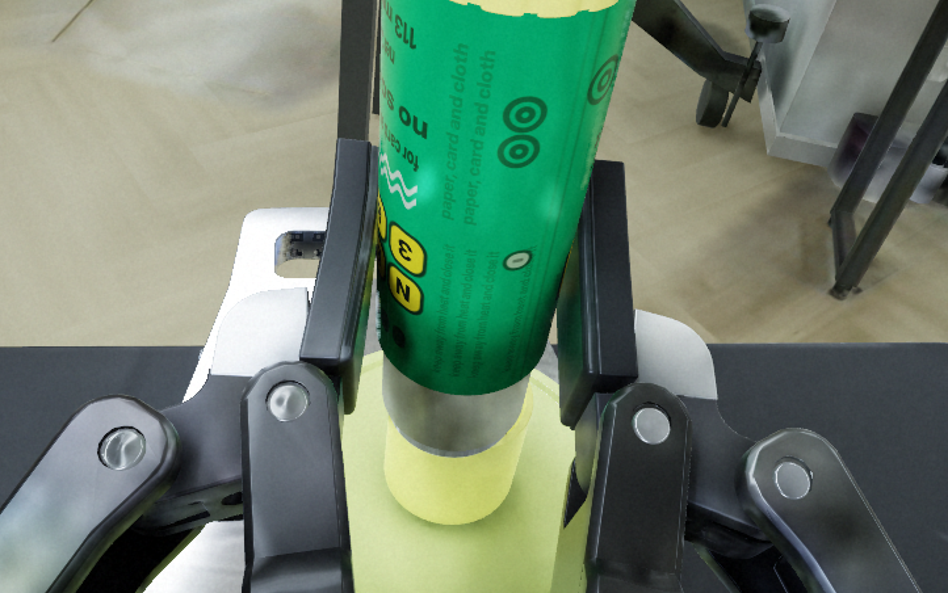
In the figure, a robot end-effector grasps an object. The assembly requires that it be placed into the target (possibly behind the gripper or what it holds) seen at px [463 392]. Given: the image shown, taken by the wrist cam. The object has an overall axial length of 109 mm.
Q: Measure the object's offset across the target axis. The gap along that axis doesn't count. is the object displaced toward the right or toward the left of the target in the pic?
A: toward the left
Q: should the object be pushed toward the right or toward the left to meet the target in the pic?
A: toward the right
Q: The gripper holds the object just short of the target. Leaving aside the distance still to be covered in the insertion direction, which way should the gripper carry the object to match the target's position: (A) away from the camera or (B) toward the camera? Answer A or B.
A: A
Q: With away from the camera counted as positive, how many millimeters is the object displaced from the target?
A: -14 mm
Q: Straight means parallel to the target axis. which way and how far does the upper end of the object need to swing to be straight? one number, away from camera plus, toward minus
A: +6°
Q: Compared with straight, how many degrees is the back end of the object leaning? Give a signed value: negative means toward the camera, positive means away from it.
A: -6°
